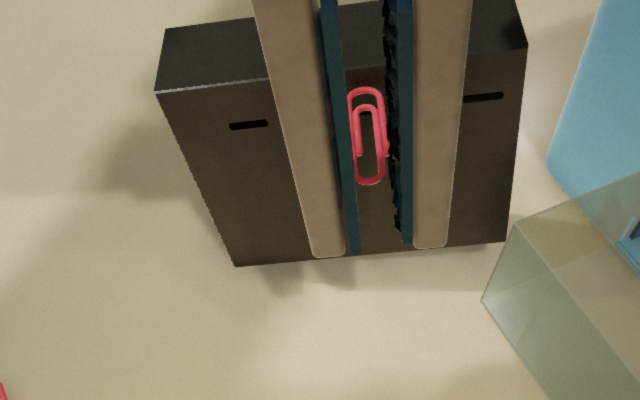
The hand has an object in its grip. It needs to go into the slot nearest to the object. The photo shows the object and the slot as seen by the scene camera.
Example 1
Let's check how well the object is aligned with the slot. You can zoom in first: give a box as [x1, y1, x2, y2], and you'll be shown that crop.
[270, 50, 440, 220]
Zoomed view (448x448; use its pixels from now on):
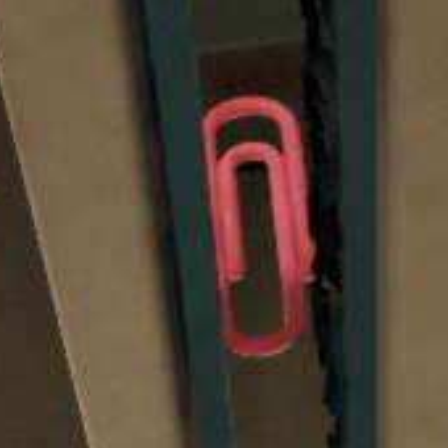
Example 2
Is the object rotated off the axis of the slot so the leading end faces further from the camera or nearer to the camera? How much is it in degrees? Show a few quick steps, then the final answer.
If it were straight, the object would be seen about 43° from end-on
It's seen about 39° from end-on
Its rear end leans 43 - 39 = 4° nearer to the camera, so its leading end points further from the camera
Final answer: Further, 4°
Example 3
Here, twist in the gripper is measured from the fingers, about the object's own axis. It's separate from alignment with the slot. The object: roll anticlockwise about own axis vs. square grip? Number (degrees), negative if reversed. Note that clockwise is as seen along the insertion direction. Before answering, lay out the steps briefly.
Across its leading end, its midline runs from [207, 104] to [281, 95]
Square in the fingers, that would run from [206, 103] to [281, 96]
So it's rolled about 2° anticlockwise
Final answer: 2
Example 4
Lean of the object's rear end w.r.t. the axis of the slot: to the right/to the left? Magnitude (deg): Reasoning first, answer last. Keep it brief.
Leading end at [244, 99]
20 mm back along its center line: [261, 263]
If it were straight, that would be at [258, 276]
The difference has a component of 4.6 px to the right
At about 12.88 px/mm, that's 4.6 / 12.88 = 0.4 mm
Its rear end leans asin(0.4 / 20) = 1° that way, so its leading end points to the left
Final answer: Right, 1°
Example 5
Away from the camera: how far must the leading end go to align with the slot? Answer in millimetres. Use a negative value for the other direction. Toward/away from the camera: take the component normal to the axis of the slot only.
8.1
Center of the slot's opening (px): [246, 161]
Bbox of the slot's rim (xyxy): [192, 147, 300, 176]
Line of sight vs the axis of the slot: 45°
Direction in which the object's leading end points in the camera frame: [-0.03, -0.74, 0.67]
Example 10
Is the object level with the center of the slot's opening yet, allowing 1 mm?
Yes
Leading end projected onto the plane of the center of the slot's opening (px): [243, 94]
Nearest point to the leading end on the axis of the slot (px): [246, 167]
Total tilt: 4°
